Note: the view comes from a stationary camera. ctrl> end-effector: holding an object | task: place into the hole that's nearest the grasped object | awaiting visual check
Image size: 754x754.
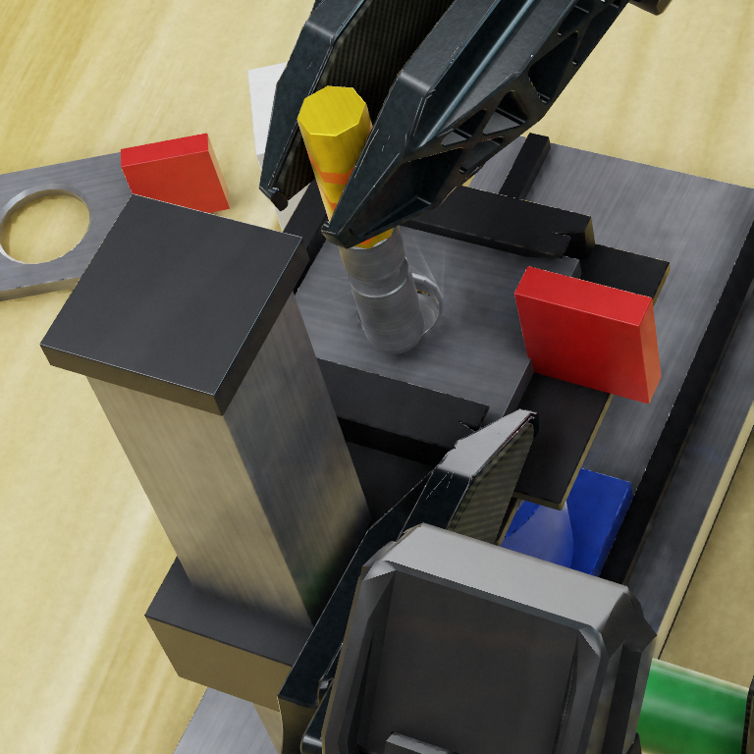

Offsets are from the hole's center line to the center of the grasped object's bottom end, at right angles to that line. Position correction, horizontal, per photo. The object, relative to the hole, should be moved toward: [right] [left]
Right

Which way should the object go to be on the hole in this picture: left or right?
right

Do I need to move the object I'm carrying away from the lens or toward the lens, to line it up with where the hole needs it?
I need to move it away from the lens.

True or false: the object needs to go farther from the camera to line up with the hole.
True
